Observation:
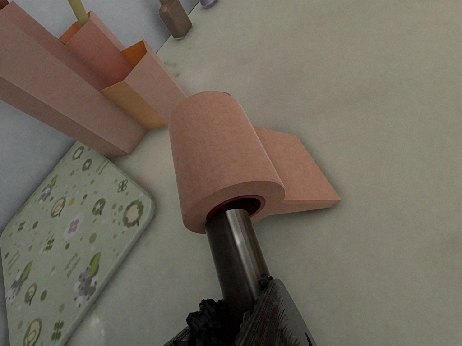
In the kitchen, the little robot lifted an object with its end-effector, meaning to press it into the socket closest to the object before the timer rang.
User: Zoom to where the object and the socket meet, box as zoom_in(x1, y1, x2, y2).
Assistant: zoom_in(130, 180, 280, 330)
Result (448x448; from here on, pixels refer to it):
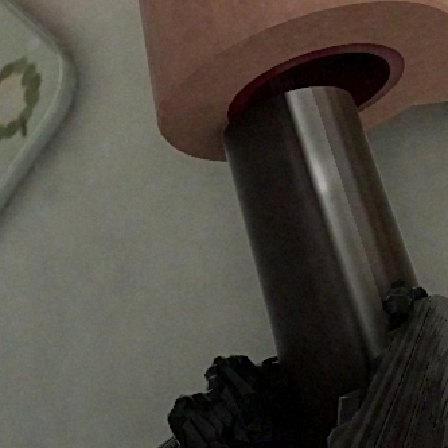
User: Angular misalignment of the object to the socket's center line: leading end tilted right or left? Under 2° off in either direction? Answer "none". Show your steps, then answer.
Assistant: Leading end at [289, 121]
20 mm back along its center line: [340, 288]
If it were straight, that would be at [338, 289]
The difference has a component of 2.4 px right
At about 9.2 px/mm, that's 2.4 / 9.2 = 0.3 mm
Its tail end leans asin(0.3 / 20) = 1° that way, so its leading end points left
Answer: none
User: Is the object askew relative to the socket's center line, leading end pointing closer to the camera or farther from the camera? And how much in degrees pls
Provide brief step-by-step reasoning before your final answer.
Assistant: Leading end at [289, 121]
20 mm back along its center line: [340, 288]
If it were straight, that would be at [338, 289]
The difference has a component of 0.2 px closer to the camera
At about 1.28 px/mm, that's 0.2 / 1.28 = 0.2 mm
Its tail end leans asin(0.2 / 20) = 1° that way, so its leading end points farther from the camera
Answer: 1° farther
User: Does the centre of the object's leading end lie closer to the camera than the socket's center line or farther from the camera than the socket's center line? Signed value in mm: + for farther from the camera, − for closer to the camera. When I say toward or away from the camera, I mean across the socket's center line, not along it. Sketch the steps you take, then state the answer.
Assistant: Leading end at [289, 121], socket at [318, 94]
Gap along the axis ≈ 0.3 mm
Pushed straight in, it lands at [288, 119]
Its miss has a component of 15.1 px farther from the camera
Scale that way ≈ 3.14 px/mm
Offset = 15.1 / 3.14 = 4.8 mm
Answer: 4.8
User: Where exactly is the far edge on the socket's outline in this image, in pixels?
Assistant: [324, 121]
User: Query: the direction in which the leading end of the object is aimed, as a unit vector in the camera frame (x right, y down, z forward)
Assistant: [-0.29, -0.77, 0.57]
